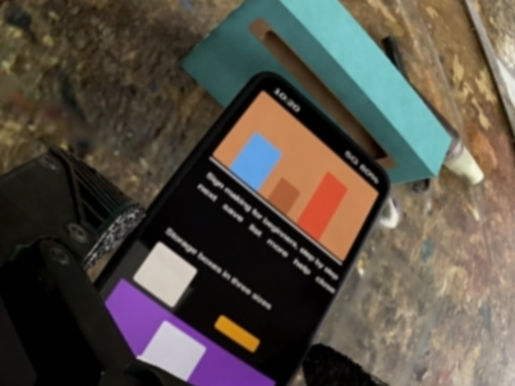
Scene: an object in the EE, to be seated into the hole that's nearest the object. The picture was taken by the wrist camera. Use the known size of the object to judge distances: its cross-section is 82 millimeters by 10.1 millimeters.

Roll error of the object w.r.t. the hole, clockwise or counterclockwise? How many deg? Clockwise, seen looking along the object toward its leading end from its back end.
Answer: counterclockwise, 8°
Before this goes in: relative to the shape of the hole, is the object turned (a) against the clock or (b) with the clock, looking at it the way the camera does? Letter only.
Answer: a
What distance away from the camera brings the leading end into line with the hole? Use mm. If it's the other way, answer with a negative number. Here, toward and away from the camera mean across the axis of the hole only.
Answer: -1.6
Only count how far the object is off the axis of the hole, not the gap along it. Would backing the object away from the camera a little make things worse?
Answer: Yes
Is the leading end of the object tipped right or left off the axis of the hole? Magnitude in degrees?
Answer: 0°
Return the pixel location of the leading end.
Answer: [330, 125]
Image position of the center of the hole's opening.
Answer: [326, 98]
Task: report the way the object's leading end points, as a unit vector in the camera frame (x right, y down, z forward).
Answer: [0.48, -0.76, 0.44]
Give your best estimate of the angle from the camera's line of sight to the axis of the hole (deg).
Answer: 52°
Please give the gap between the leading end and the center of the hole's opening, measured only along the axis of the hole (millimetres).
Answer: 10.4 mm
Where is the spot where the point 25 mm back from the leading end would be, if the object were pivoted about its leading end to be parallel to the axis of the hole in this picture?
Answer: [305, 166]
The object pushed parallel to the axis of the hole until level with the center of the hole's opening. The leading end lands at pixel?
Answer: [340, 110]
